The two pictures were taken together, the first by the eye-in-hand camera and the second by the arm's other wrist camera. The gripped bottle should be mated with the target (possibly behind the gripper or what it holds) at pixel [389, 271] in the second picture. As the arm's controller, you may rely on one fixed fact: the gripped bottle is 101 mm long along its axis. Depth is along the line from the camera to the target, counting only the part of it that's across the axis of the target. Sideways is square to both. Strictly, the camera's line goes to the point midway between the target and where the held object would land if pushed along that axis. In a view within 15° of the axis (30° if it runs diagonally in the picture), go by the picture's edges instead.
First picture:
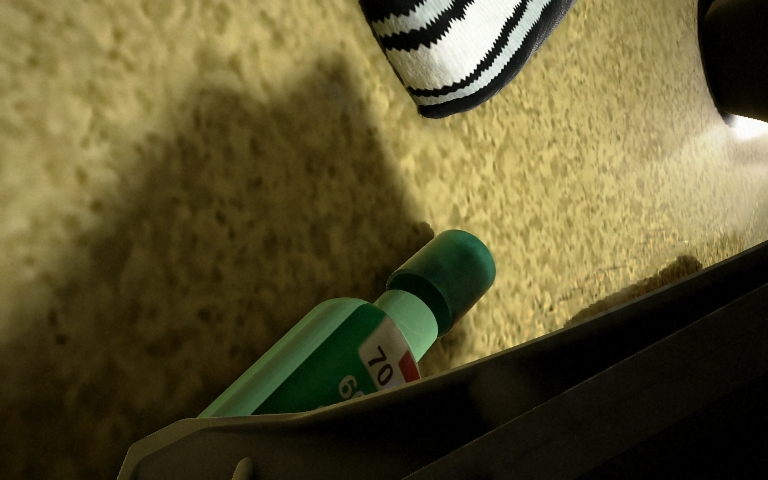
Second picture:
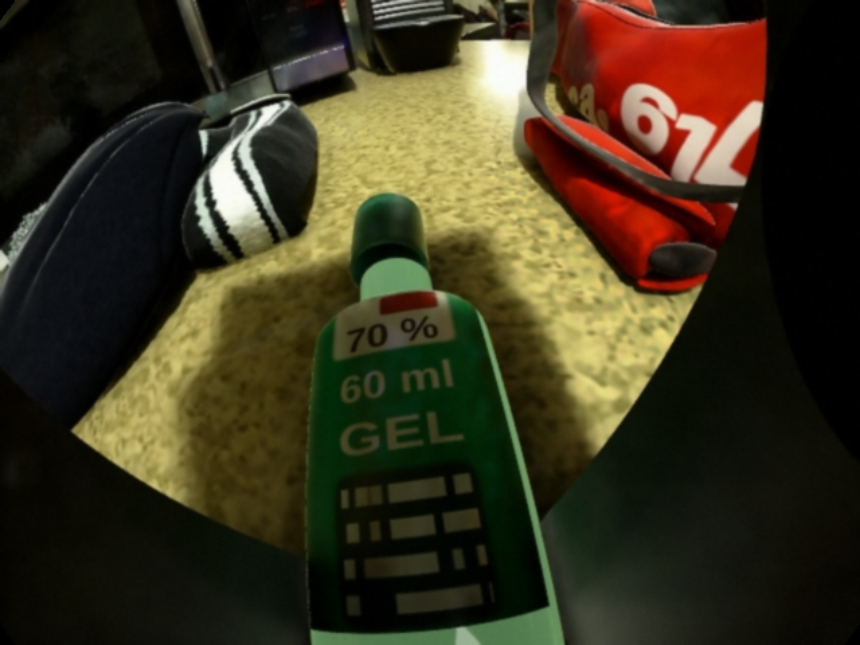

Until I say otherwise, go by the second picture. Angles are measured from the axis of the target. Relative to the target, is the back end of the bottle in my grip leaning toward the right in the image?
Yes
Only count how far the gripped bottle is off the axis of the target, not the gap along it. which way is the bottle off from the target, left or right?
right
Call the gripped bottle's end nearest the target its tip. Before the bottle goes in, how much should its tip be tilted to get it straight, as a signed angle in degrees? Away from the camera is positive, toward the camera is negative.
-3°
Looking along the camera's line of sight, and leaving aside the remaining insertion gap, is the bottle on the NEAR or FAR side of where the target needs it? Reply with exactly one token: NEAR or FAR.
FAR
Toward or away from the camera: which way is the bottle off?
Away from the camera
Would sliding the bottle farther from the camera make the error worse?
Yes
